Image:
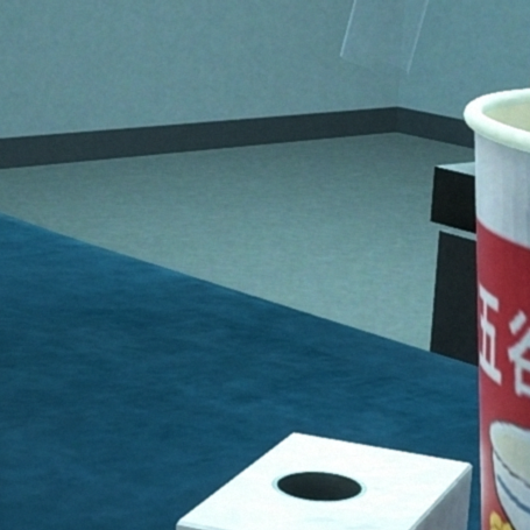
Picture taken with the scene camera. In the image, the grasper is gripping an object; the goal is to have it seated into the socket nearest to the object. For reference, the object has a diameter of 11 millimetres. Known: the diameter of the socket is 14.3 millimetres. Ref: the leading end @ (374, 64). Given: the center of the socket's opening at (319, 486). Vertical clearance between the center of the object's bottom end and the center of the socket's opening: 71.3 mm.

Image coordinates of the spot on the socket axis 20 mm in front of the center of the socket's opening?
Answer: (326, 372)
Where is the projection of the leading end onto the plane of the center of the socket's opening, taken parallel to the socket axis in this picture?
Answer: (345, 491)
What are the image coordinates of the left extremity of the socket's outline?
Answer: (276, 483)
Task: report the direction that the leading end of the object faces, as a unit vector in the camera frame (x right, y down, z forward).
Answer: [-0.26, 0.92, 0.29]
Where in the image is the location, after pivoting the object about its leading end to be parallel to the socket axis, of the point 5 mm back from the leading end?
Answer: (376, 32)
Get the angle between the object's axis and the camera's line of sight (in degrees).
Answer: 81 degrees
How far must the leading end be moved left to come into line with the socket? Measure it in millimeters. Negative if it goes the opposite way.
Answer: +4
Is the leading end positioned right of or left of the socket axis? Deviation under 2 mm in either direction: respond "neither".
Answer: right
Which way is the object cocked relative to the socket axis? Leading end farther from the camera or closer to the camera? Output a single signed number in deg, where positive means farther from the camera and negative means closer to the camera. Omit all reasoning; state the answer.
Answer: +2
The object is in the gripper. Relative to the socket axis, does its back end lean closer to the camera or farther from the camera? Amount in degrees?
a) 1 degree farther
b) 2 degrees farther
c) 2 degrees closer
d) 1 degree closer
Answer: c
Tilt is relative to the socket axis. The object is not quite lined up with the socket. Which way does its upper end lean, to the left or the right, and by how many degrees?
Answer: To the right, 11°
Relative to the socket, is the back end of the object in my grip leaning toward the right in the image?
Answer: Yes
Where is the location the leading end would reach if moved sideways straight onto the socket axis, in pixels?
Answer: (346, 60)
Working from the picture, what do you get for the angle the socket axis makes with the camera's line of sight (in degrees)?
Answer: 70 degrees
